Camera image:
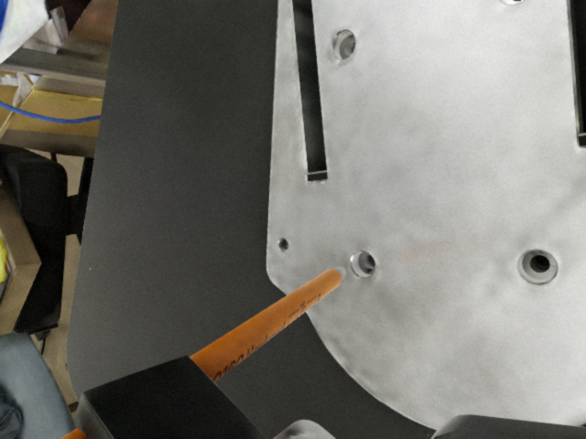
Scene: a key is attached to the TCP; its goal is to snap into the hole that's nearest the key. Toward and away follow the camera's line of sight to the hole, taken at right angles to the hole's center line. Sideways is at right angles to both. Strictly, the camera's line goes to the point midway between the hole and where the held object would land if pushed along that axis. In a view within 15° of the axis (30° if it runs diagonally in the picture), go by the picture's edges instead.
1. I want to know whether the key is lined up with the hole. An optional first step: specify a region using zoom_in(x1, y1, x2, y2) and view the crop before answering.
zoom_in(290, 210, 400, 320)
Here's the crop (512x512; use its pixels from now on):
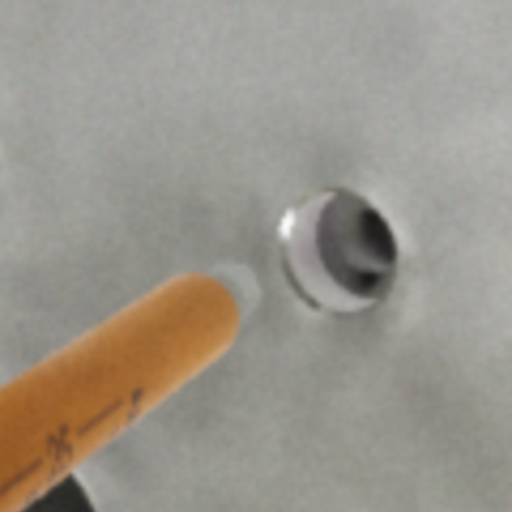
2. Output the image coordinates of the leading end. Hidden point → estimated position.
[238, 286]
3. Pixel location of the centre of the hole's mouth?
[337, 252]
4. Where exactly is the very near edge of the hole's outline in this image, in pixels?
[388, 234]
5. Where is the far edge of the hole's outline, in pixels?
[288, 270]
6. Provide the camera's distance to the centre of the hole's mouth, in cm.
20.3 cm
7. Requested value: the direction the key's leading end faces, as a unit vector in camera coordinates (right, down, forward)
[0.41, -0.11, 0.90]
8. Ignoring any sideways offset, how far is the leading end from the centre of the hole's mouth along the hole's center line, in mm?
19.1 mm
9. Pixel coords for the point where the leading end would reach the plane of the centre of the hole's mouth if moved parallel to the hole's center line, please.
[337, 251]
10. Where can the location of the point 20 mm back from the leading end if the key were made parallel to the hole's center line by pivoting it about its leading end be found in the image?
[114, 331]
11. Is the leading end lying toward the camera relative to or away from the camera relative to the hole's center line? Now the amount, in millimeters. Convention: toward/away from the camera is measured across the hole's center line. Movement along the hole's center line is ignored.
0.1 mm toward
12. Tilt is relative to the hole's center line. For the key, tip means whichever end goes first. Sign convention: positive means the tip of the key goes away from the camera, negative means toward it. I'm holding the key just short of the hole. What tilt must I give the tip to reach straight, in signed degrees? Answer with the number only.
-11
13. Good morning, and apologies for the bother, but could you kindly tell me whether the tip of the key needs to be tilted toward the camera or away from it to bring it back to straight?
Toward
